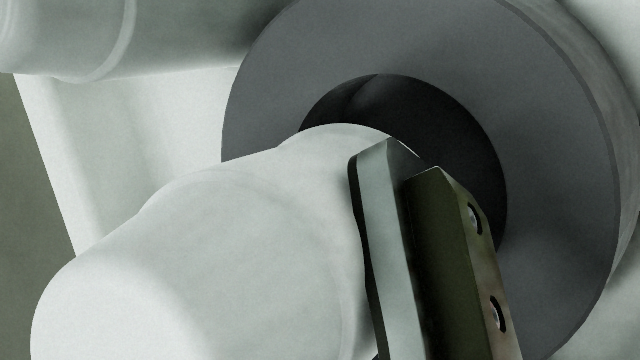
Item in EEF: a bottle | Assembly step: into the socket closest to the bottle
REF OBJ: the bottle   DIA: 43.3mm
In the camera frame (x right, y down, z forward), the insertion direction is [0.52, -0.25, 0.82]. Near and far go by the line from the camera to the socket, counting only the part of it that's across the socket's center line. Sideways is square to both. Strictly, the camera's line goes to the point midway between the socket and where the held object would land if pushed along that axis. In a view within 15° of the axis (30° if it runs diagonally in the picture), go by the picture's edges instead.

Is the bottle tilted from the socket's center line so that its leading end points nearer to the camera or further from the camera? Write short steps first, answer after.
Leading end at (346, 233)
50 mm back along its center line: (206, 318)
If it were straight, that would be at (171, 343)
The difference has a component of 38.9 px nearer to the camera
At about 4.91 px/mm, that's 38.9 / 4.91 = 7.9 mm
Its back end leans asin(7.9 / 50) = 9° that way, so its leading end points further from the camera
Final answer: Further

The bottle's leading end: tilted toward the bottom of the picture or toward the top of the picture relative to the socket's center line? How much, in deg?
0°

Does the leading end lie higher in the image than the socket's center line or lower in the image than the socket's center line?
Lower

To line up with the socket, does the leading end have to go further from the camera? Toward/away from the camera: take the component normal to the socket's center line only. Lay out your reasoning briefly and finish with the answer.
Leading end at (346, 233), socket at (389, 193)
Gap along the axis ≈ 5.0 mm
Pushed straight in, it lands at (359, 225)
Its miss has a component of 43.0 px further from the camera
Scale that way ≈ 4.28 px/mm
Offset = 43.0 / 4.28 = 10.0 mm
Final answer: No
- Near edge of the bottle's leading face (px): (438, 178)
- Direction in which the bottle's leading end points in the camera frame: [0.41, -0.16, 0.90]
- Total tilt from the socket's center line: 9°
